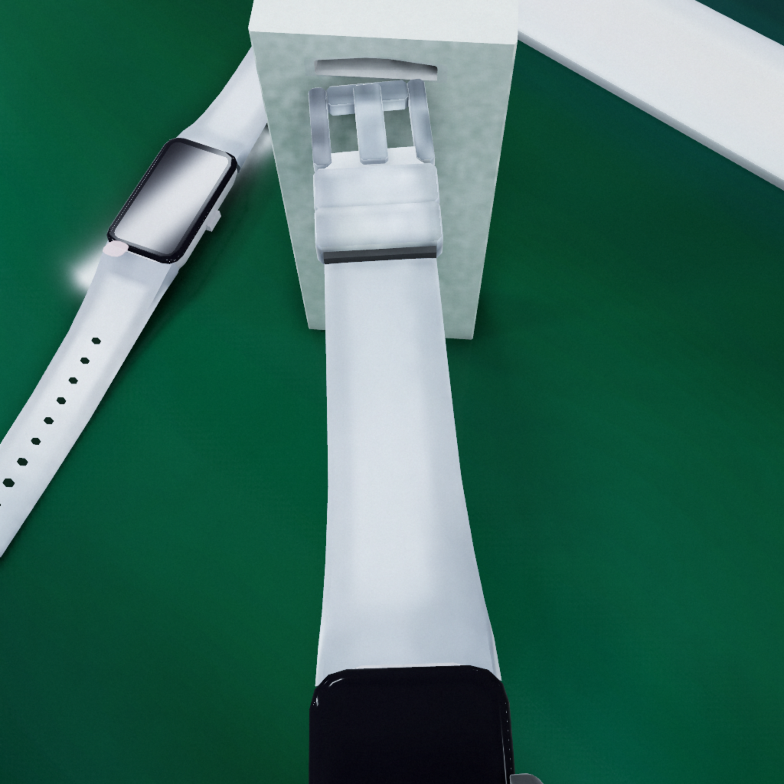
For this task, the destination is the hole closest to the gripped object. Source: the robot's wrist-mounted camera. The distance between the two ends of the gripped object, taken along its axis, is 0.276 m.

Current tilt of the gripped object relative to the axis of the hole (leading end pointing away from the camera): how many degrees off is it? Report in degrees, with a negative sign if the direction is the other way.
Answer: 0

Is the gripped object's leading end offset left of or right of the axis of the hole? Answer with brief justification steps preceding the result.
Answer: Leading end at (367, 83), hole at (375, 68)
Gap along the axis ≈ 3.8 mm
Pushed straight in, it lands at (369, 67)
Its miss has a component of 6.2 px left
Scale that way ≈ 5.64 px/mm
Offset = 6.2 / 5.64 = 1.1 mm
Answer: Left

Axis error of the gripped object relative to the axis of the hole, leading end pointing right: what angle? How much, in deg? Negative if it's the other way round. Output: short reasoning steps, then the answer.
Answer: Leading end at (367, 83)
50 mm back along its center line: (379, 336)
If it were straight, that would be at (336, 332)
The difference has a component of 42.5 px right
At about 6.57 px/mm, that's 42.5 / 6.57 = 6.5 mm
Its back end leans asin(6.5 / 50) = 7° that way, so its leading end points left
Answer: -7

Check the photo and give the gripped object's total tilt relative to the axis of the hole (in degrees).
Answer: 7°
